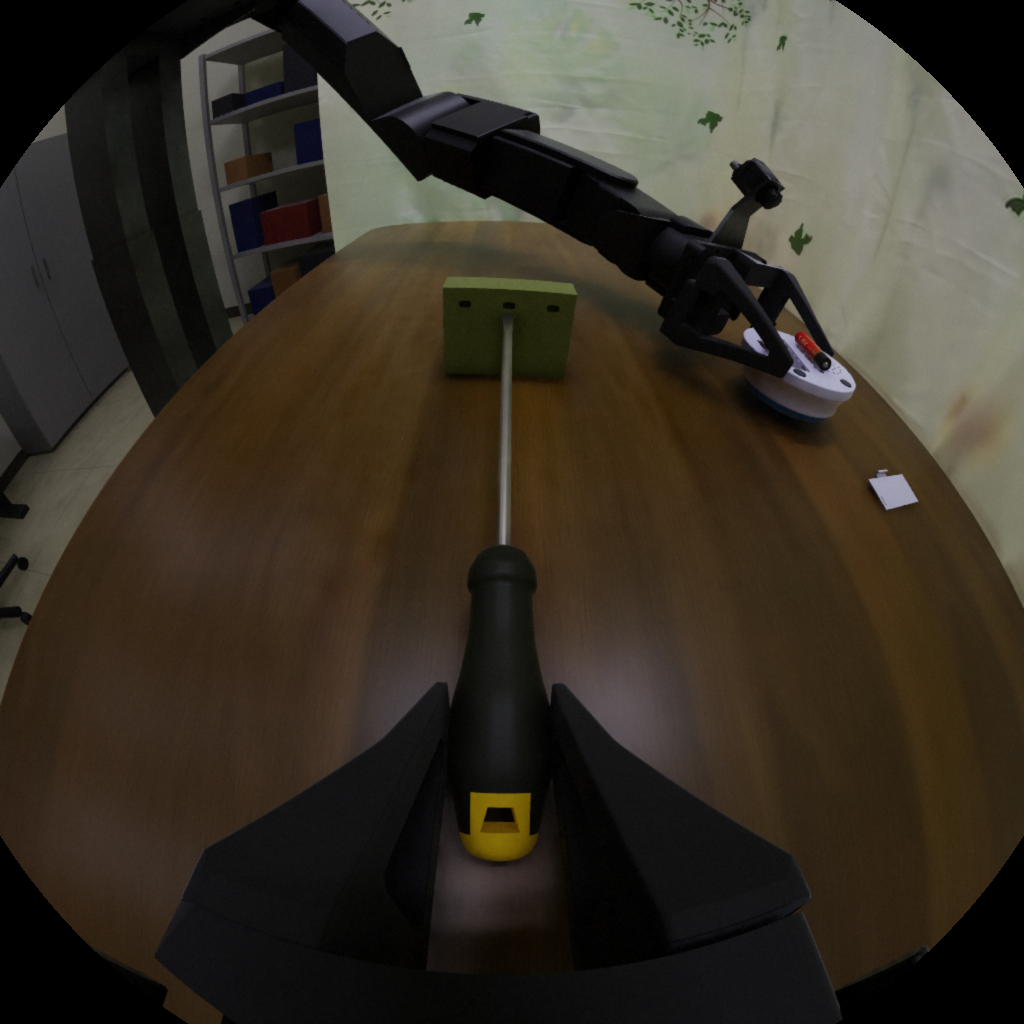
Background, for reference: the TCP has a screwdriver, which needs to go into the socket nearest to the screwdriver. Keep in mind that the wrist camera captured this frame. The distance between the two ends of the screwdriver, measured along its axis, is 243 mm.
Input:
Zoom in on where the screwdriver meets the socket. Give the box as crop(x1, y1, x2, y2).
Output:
crop(450, 270, 550, 370)
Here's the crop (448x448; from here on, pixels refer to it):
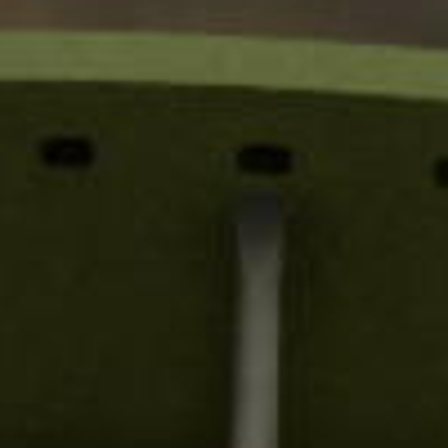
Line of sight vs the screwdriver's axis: 28.4 degrees
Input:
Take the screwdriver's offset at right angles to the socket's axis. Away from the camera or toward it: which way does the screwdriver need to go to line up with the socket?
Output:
toward
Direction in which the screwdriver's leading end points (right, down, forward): [0.01, -0.82, 0.57]
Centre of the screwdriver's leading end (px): (260,195)
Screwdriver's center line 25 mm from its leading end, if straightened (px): (257,271)
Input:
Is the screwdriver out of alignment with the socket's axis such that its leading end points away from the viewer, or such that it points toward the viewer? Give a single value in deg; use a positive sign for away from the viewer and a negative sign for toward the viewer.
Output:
-7.0
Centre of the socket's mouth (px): (264,159)
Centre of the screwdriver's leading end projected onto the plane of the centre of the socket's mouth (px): (260,193)
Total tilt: 7.0 degrees
